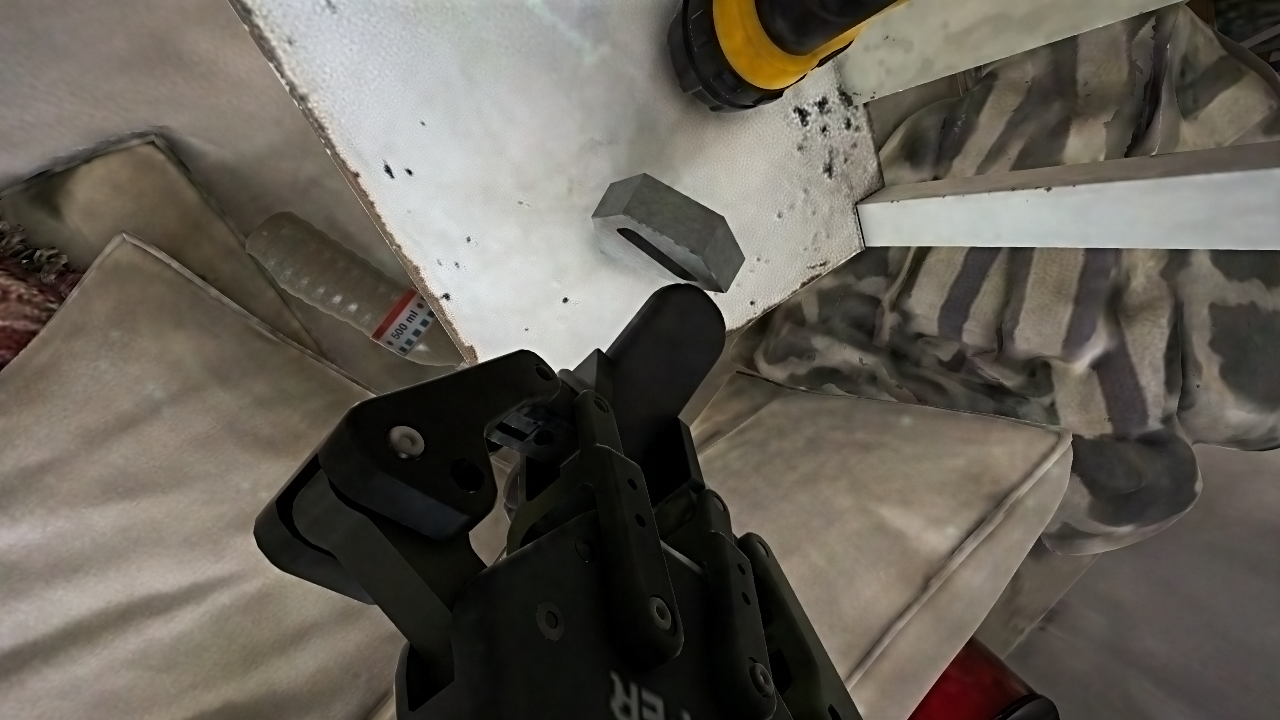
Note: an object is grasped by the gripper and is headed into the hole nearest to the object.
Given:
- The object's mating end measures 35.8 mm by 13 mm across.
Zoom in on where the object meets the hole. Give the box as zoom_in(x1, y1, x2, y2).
zoom_in(520, 180, 870, 530)
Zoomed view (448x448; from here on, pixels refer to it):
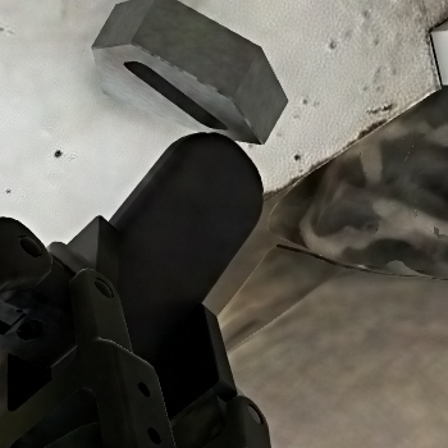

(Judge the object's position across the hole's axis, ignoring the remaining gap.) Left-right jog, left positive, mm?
26.5 mm

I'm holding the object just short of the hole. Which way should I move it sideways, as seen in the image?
Left.

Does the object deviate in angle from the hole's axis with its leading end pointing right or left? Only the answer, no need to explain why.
Right

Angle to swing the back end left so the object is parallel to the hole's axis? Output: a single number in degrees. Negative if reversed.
-8

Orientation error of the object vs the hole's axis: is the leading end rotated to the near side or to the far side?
Far side

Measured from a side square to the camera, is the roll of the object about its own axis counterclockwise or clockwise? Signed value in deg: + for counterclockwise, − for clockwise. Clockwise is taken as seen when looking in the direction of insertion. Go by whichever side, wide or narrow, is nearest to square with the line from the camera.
-26

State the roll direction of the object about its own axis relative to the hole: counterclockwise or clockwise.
Counterclockwise

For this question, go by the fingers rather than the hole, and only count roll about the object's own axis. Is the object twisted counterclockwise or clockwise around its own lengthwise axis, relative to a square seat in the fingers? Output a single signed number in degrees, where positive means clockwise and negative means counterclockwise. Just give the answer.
3

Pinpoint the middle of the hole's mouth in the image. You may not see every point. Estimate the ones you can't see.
(176, 97)

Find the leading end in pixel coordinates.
(238, 153)

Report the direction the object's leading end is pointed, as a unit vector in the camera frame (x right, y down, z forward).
[0.59, -0.76, 0.27]

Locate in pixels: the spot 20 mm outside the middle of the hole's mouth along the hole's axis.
(146, 150)

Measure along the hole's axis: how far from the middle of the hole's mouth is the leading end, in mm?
6.2 mm

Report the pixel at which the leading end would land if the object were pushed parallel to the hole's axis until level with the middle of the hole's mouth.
(248, 136)

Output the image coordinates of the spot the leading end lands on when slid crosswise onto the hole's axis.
(167, 113)

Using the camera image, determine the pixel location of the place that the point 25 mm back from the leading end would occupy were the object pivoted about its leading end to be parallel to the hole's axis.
(201, 220)

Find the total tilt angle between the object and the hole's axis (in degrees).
16
